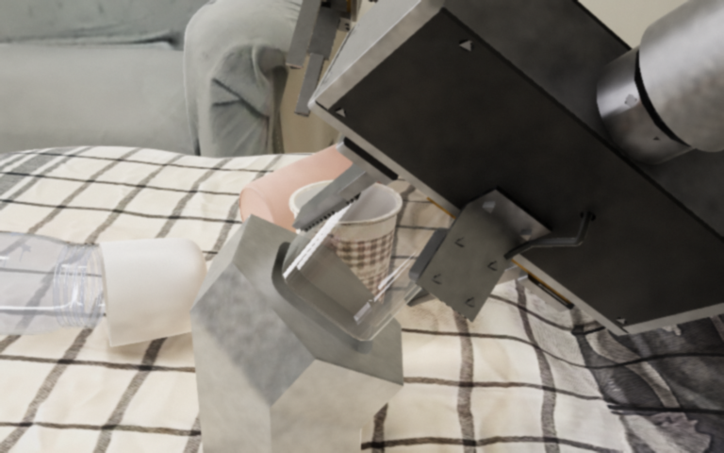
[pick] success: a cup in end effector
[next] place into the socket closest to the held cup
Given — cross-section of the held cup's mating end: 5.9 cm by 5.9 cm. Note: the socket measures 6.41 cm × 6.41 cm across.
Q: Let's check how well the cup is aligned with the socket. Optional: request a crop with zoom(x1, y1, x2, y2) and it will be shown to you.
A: zoom(230, 150, 470, 390)
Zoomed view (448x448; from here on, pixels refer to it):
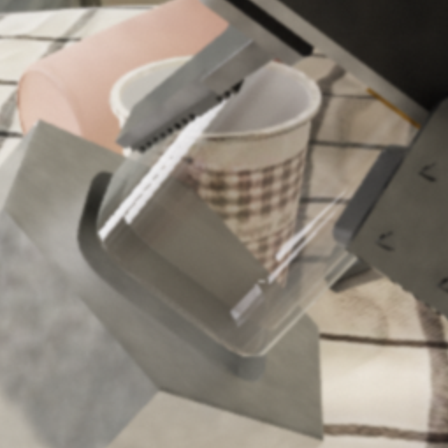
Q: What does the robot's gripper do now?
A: Twist the cup 3.2 deg counterclockwise, as seen from its back end. Then slide it straight in.
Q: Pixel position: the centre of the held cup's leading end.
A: [183, 265]
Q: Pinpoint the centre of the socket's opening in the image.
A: [177, 272]
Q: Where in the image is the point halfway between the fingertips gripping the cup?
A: [238, 200]
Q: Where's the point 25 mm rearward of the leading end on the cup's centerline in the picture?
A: [239, 201]
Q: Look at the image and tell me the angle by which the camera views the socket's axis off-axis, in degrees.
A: 66.8
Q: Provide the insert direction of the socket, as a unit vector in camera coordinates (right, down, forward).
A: [-0.63, 0.71, 0.31]
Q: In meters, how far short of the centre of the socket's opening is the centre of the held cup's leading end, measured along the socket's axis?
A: 0.0023 m
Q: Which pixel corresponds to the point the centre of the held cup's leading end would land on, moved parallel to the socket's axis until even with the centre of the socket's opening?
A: [178, 271]
